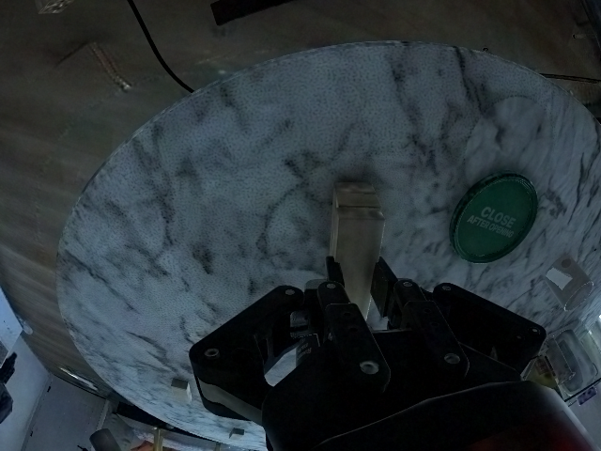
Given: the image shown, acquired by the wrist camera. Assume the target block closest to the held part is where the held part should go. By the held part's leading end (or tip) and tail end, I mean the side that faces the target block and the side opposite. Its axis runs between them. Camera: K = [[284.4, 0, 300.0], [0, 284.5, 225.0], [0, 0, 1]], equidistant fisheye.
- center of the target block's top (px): [353, 257]
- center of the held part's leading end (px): [351, 263]
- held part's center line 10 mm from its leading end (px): [353, 272]
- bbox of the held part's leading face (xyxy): [327, 206, 379, 307]
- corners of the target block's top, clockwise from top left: [338, 205], [382, 205], [365, 296], [330, 297]
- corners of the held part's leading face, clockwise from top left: [335, 206], [379, 207], [362, 307], [327, 307]
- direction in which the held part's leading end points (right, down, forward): [0.01, -0.45, 0.89]
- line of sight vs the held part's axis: 36°
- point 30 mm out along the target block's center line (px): [361, 292]
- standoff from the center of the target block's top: 5.2 mm
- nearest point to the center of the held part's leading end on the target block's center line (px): [355, 262]
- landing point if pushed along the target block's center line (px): [350, 257]

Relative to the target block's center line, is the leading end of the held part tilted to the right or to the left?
left

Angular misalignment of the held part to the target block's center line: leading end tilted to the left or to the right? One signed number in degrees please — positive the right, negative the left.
-2

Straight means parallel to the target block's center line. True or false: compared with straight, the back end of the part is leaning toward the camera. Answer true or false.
true

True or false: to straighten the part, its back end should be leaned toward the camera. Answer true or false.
false
